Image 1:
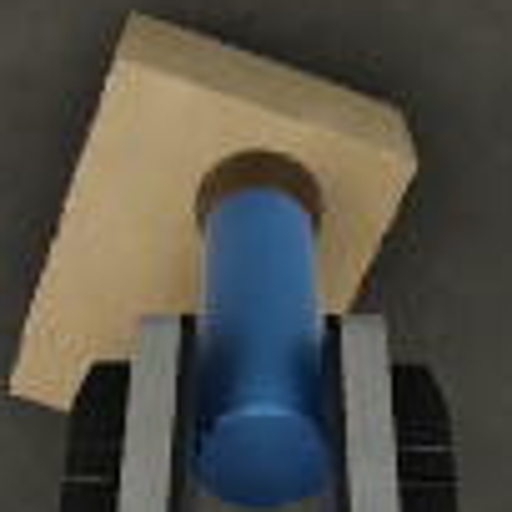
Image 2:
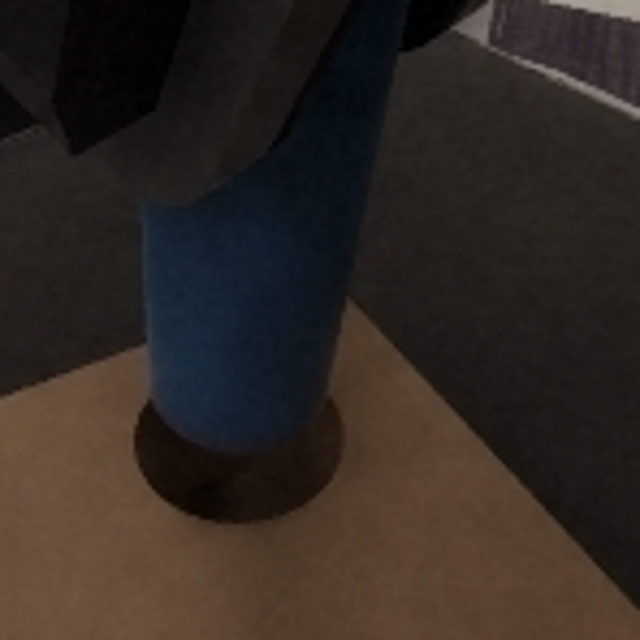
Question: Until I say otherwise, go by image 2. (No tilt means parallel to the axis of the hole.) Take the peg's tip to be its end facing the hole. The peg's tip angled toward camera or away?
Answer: away
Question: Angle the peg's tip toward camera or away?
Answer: toward
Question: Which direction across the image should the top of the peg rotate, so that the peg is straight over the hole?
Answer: Left
